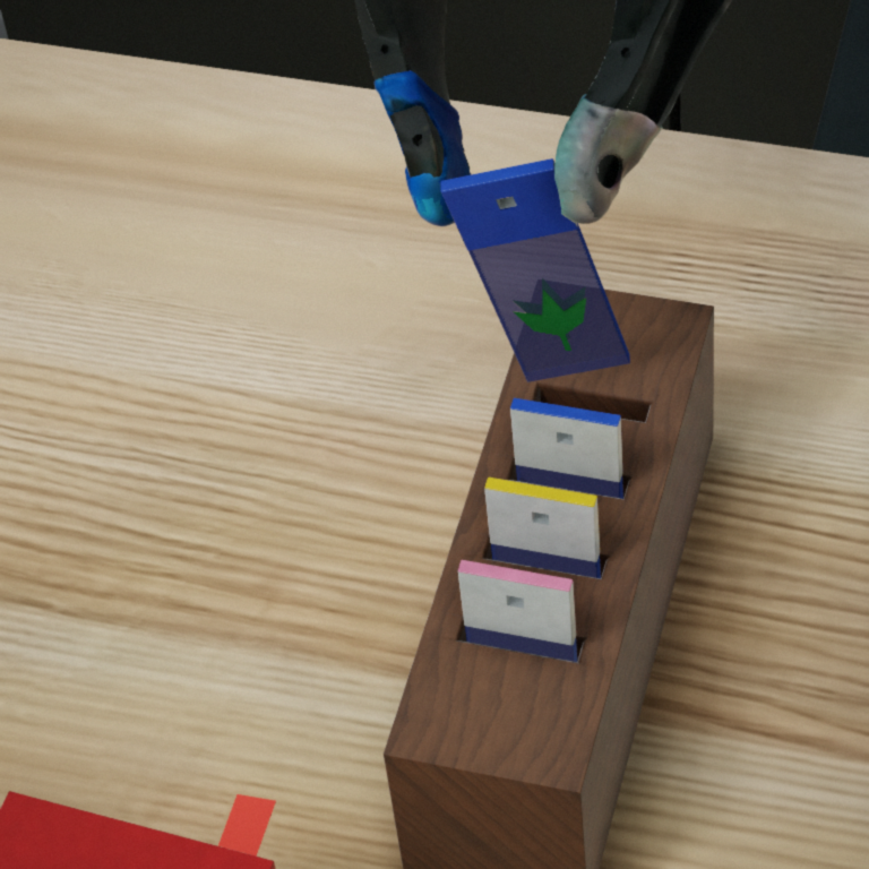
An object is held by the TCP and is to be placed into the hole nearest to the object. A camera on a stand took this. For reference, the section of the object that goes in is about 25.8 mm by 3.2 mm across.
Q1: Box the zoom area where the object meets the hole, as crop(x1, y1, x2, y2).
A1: crop(300, 20, 780, 500)
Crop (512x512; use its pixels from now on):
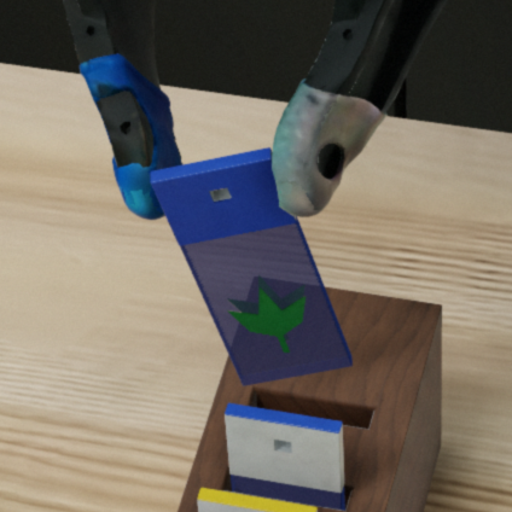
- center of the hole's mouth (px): (311, 407)
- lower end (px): (297, 371)
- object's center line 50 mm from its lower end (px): (241, 239)
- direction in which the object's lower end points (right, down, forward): [0.28, 0.55, 0.79]
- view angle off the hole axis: 39°
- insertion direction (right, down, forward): [0.08, 0.62, 0.78]
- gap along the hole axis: 13.4 mm
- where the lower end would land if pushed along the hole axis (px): (299, 407)
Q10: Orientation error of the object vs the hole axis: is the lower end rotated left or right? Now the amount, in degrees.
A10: right, 12°
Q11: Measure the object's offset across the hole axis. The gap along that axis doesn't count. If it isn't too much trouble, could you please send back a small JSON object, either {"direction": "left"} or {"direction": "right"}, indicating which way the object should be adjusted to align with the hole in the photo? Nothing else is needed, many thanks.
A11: {"direction": "right"}
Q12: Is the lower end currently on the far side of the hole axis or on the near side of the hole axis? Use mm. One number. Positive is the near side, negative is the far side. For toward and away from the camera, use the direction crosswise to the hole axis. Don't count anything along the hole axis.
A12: -0.1
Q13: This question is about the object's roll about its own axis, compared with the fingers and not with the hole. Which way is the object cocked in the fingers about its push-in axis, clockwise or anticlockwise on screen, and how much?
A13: anticlockwise, 15°
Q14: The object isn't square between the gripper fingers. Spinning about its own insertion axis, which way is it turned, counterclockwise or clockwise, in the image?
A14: counterclockwise
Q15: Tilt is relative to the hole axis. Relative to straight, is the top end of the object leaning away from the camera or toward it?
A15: It leans 3 degrees toward the camera.
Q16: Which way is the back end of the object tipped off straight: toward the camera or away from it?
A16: The back end is tipped toward the camera.
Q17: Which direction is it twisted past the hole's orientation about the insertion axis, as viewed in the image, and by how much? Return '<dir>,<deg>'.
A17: counterclockwise,16
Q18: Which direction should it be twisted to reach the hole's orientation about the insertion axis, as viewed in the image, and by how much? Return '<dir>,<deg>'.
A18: clockwise,16
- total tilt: 12°
